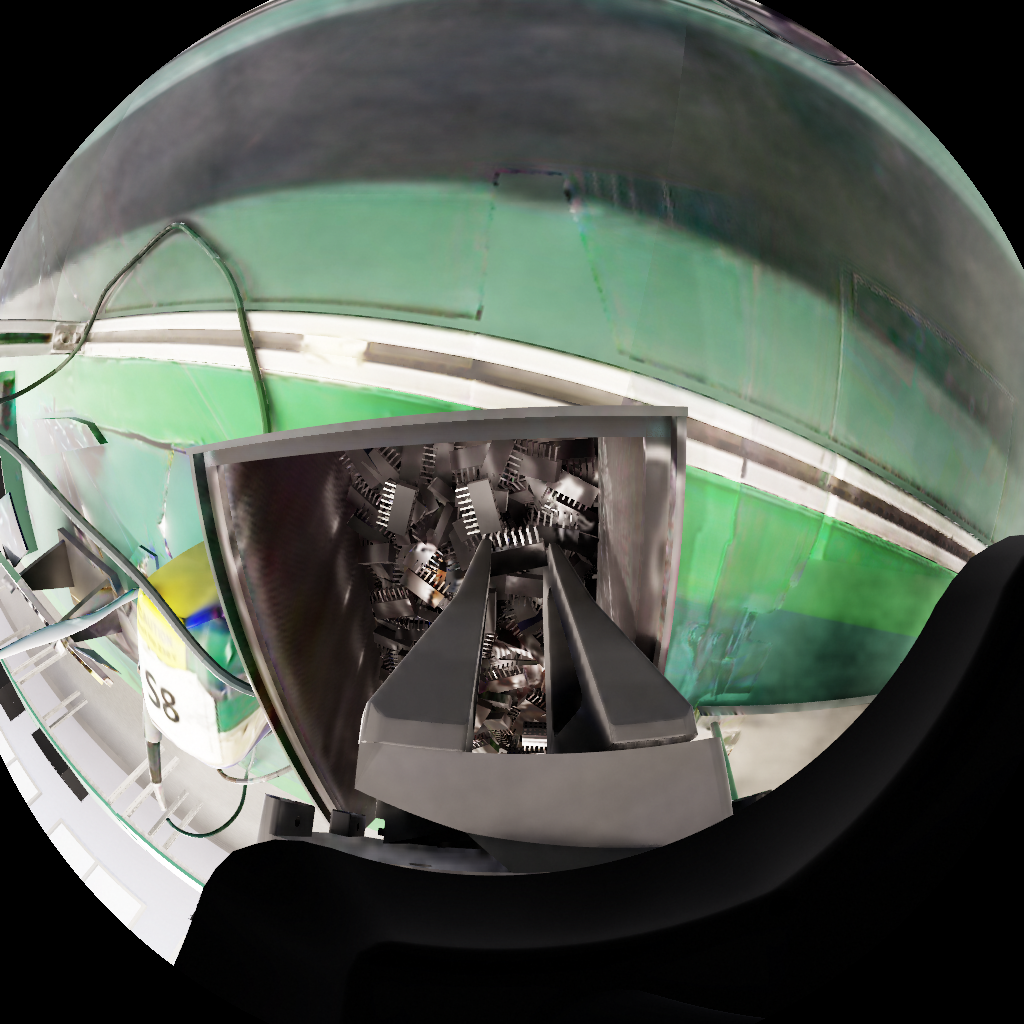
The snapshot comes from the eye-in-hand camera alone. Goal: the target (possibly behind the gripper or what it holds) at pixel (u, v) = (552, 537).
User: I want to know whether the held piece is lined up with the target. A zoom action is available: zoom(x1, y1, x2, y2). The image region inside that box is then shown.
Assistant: zoom(410, 440, 610, 640)
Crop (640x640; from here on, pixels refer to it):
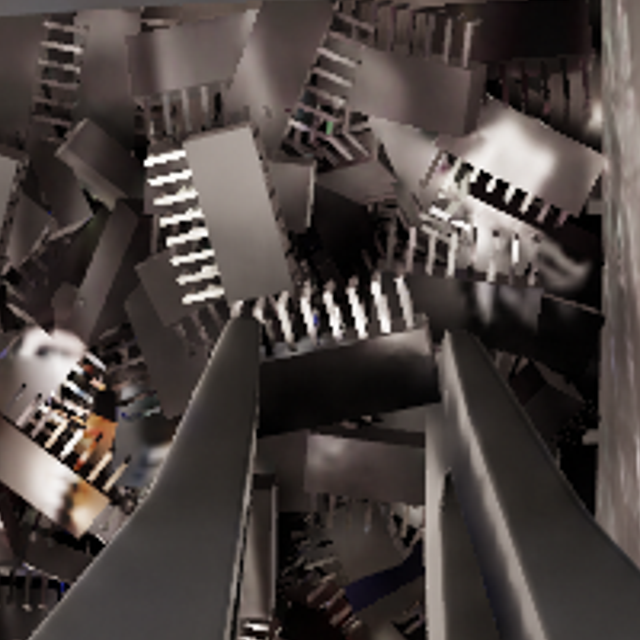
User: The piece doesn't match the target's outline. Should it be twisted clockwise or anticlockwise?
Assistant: clockwise
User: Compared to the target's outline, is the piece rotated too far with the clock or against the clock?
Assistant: against
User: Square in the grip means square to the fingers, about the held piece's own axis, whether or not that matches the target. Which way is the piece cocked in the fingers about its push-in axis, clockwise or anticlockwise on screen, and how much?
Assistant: anticlockwise, 19°
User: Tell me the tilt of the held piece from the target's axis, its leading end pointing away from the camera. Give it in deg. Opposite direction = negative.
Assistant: -1
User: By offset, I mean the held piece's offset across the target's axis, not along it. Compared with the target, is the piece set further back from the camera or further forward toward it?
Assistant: Further forward
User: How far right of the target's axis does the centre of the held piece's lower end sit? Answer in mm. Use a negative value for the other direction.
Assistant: -13.3
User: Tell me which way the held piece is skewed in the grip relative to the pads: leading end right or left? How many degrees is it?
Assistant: 8° right
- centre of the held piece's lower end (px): [335, 344]
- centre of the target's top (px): [455, 312]
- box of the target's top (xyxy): [367, 268, 543, 355]
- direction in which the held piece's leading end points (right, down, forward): [0.09, -0.27, 0.96]
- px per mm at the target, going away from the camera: 7.7
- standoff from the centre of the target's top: 19.3 mm
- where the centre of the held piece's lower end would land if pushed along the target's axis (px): [349, 291]
